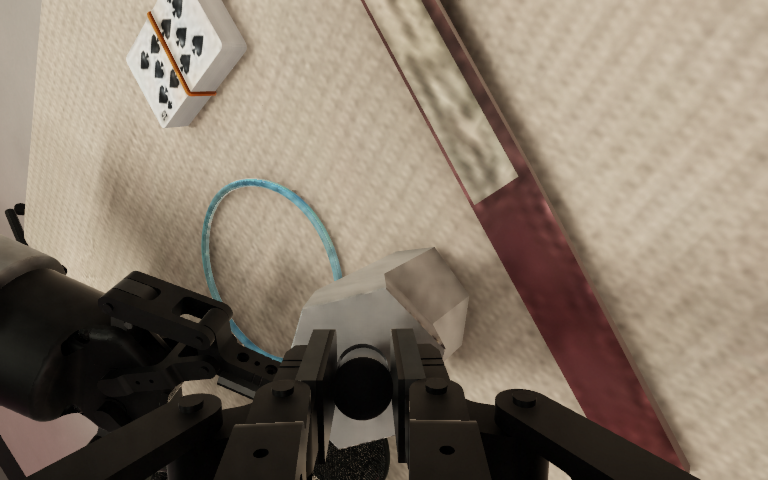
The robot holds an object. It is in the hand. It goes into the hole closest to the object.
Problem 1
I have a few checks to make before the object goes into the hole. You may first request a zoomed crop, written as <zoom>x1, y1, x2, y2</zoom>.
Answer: <zoom>300, 300, 430, 430</zoom>
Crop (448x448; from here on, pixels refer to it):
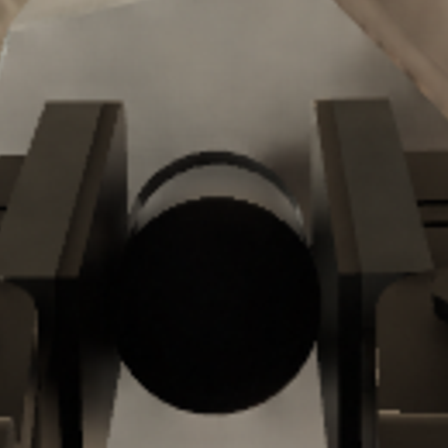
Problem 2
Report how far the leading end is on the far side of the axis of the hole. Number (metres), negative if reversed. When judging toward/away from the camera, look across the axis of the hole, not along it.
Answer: -0.0002
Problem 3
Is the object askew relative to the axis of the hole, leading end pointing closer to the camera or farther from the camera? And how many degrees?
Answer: farther, 10°
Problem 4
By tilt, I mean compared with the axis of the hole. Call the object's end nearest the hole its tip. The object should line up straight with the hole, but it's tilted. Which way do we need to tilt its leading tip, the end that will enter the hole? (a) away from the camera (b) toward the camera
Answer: b
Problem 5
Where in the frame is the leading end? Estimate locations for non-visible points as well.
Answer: [217, 252]
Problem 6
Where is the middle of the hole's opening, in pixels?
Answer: [215, 239]
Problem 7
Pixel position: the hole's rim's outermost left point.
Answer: [125, 233]
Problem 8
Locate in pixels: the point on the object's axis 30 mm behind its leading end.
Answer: [215, 305]
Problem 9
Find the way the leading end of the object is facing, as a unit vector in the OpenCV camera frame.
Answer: [-0.04, 0.12, 0.99]
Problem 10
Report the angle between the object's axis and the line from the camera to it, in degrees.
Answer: 8°
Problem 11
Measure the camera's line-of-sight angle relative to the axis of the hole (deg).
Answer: 17°
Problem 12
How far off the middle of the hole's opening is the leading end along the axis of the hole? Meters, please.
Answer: 0.0049 m
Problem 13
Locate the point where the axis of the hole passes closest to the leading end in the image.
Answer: [213, 254]
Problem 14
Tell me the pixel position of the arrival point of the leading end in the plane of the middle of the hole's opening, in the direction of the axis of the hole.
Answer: [218, 237]
